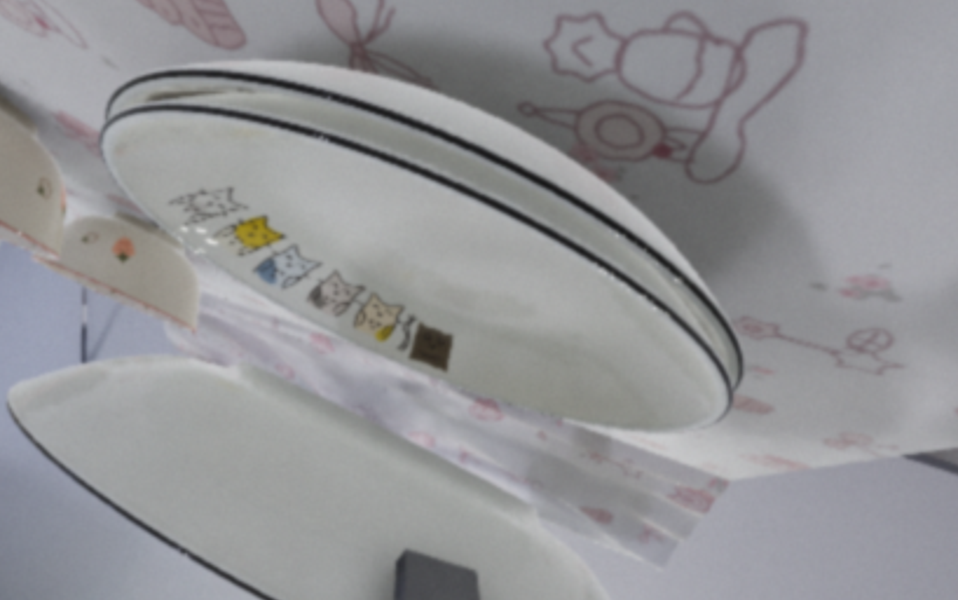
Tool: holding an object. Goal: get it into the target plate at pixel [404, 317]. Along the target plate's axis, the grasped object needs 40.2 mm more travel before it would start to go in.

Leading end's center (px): (387, 435)
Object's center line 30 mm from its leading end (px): (347, 516)
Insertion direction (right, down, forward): [0.39, -0.92, 0.08]
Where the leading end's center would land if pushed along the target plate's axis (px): (432, 328)

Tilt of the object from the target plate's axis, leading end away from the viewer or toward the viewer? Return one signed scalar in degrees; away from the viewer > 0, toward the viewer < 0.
1

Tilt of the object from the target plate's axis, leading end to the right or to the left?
Right

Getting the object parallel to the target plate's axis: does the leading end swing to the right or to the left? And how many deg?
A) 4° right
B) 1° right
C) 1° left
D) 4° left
D

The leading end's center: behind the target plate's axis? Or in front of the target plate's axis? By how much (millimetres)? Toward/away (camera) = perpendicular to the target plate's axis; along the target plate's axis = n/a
Can't tell exactly from this view: probably between 14.0 mm in front and 2.0 mm behind. I'd look again from closer, or from another side.
